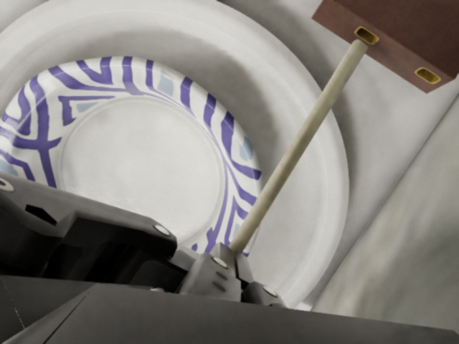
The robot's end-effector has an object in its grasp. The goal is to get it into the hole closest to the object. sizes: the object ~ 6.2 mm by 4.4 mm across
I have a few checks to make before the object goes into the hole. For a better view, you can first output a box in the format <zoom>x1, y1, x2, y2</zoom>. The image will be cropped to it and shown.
<zoom>300, 0, 400, 100</zoom>
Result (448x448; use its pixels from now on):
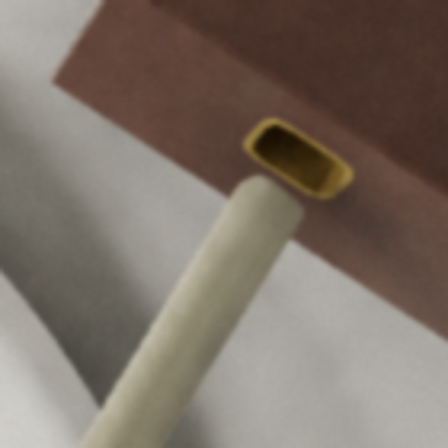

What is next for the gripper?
Roll the object 10° counterclockwise, as seen from its rear end. Then slide it straight in.

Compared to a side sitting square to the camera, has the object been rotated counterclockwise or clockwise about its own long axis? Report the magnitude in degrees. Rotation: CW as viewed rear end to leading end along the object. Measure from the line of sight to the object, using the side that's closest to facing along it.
clockwise, 18°
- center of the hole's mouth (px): [297, 159]
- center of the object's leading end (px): [273, 196]
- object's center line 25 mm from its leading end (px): [138, 416]
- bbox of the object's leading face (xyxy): [241, 172, 306, 220]
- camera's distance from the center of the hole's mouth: 20.3 cm
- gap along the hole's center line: 4.5 mm
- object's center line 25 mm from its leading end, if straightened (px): [139, 418]
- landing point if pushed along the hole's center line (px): [297, 157]
